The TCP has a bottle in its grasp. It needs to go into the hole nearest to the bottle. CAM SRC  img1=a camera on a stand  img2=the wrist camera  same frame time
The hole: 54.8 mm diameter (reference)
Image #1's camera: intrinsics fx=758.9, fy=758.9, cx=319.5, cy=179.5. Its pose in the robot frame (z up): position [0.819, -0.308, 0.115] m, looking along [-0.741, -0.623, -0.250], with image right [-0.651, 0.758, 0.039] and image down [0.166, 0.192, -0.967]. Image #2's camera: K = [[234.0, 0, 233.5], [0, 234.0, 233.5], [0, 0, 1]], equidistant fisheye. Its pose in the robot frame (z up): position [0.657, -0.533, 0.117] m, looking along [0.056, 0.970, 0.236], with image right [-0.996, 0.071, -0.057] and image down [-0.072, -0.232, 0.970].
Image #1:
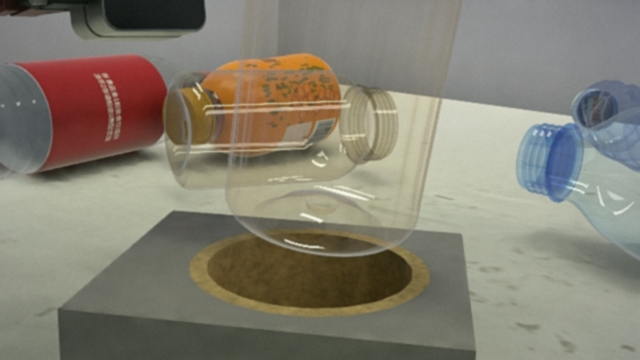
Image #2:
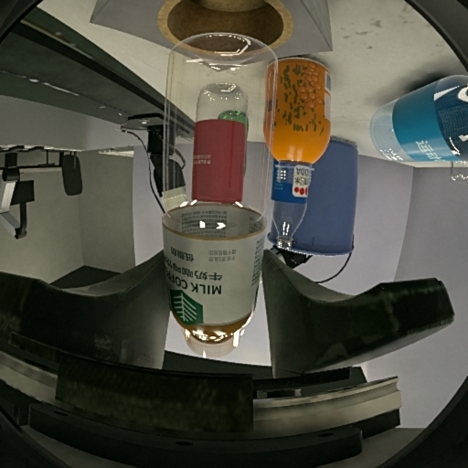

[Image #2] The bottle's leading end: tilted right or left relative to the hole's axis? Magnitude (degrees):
left, 1°
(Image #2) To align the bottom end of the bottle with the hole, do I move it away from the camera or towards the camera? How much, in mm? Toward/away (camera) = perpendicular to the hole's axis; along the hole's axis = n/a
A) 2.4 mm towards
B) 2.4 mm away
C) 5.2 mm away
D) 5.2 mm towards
A
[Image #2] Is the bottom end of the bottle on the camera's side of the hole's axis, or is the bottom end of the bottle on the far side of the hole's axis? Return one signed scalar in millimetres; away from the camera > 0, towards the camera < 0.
2.4
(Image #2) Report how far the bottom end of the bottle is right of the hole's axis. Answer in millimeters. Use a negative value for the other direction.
0.4
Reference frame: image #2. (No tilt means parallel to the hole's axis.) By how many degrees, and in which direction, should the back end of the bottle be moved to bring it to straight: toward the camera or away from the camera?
9°, toward the camera
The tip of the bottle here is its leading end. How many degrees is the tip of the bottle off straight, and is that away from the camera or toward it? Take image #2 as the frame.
9°, toward the camera
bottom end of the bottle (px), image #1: (318, 222)
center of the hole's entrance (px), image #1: (310, 265)
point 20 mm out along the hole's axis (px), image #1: (312, 194)
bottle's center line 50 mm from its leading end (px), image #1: (348, 33)
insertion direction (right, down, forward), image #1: [-0.04, 0.97, 0.25]
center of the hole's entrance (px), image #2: (225, 26)
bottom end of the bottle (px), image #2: (223, 49)
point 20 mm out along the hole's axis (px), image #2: (222, 59)
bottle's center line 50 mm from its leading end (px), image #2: (217, 149)
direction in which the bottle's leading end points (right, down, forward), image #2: [0.06, -0.92, -0.38]
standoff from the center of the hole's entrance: 12.9 mm
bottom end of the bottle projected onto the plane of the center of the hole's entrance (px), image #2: (225, 29)
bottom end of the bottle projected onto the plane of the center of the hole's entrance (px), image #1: (316, 268)
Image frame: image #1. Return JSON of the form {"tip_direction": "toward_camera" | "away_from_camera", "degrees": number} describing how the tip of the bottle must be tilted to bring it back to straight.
{"tip_direction": "toward_camera", "degrees": 6}
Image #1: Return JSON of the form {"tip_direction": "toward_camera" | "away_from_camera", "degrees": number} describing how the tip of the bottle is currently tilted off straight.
{"tip_direction": "away_from_camera", "degrees": 6}
